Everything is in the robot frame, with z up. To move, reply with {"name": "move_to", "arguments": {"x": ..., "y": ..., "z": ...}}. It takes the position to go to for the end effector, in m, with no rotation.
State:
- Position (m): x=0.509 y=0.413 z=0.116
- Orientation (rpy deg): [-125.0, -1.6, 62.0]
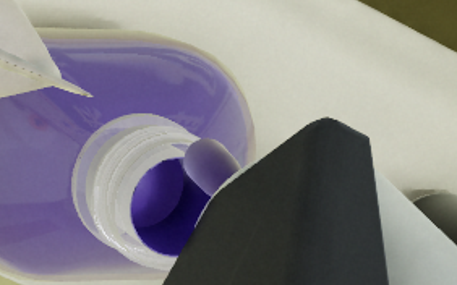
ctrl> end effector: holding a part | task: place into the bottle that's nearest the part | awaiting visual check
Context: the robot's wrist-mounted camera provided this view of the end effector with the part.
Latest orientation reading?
[-125.0, -1.6, 62.0]
